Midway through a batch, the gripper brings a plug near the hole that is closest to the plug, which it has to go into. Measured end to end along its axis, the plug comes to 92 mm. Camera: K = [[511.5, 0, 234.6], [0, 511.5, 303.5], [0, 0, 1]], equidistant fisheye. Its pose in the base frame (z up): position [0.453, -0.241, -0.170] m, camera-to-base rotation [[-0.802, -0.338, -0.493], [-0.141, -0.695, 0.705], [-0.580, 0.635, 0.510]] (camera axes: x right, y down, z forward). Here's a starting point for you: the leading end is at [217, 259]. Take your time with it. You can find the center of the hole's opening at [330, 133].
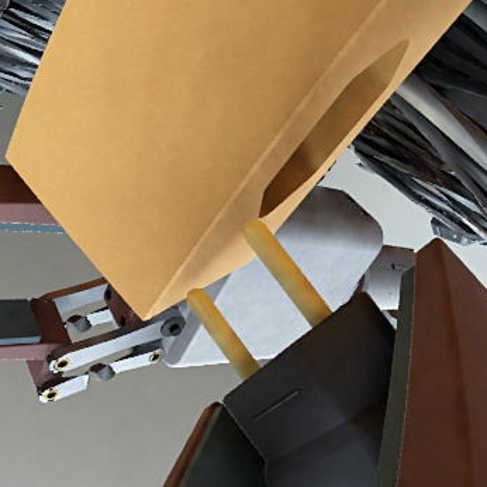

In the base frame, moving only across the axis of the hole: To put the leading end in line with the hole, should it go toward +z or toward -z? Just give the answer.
-z

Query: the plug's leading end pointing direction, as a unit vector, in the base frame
[0.66, 0.75, -0.08]
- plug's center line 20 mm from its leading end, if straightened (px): [302, 350]

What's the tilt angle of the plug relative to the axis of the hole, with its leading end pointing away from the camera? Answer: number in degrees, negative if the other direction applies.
+3

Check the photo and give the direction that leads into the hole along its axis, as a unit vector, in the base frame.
[0.72, 0.69, 0.00]

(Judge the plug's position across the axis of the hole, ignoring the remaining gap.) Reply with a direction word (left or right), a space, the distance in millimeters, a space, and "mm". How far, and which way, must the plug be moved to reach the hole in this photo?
right 27.9 mm

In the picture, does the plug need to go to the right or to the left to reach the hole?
It needs to go to the right.
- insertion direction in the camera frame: [-0.68, -0.72, 0.13]
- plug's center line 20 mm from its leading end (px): [291, 359]
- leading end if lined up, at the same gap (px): [340, 142]

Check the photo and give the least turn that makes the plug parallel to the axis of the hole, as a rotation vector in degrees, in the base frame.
[3, -3, -5]
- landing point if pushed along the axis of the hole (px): [207, 249]
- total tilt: 7 deg
